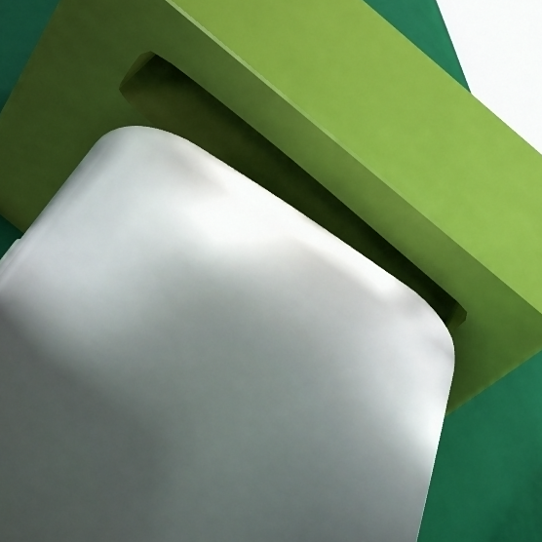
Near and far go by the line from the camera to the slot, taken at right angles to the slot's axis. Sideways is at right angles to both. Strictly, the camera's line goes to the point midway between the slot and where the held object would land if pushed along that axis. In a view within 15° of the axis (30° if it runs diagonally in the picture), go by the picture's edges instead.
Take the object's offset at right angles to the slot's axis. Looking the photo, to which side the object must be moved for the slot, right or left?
Left
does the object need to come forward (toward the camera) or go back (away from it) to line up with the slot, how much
back, 3 mm
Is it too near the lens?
Yes
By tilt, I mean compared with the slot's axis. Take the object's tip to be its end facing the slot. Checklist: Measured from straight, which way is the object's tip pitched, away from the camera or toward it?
The tip is pitched 10° away from the camera.
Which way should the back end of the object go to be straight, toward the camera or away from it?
Away from the camera, by 10°.
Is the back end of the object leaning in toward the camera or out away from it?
toward
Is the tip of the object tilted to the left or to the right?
The tip is tilted to the left.
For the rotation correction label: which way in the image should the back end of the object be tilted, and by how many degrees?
Left, 8°
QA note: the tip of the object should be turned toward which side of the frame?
Right
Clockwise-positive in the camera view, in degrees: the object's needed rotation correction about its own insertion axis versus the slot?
2°
